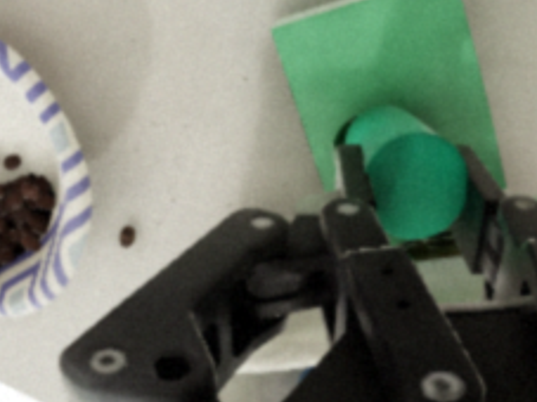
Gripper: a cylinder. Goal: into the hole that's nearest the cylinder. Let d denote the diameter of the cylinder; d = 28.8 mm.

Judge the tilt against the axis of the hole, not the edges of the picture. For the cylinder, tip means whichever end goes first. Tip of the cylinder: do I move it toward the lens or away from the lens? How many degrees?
Toward the lens, 5.8°
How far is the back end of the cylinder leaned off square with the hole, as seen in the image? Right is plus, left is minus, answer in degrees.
3.8°
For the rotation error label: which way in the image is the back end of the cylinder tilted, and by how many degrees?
Right, 3.8°
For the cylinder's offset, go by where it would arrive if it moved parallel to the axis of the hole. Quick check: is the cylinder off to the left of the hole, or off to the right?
It's off to the right.
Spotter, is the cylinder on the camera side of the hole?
Yes
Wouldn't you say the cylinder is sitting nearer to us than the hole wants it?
Yes
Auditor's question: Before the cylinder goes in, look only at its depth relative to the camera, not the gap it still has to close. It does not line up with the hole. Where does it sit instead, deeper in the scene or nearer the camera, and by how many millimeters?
Nearer the camera, 2.2 mm
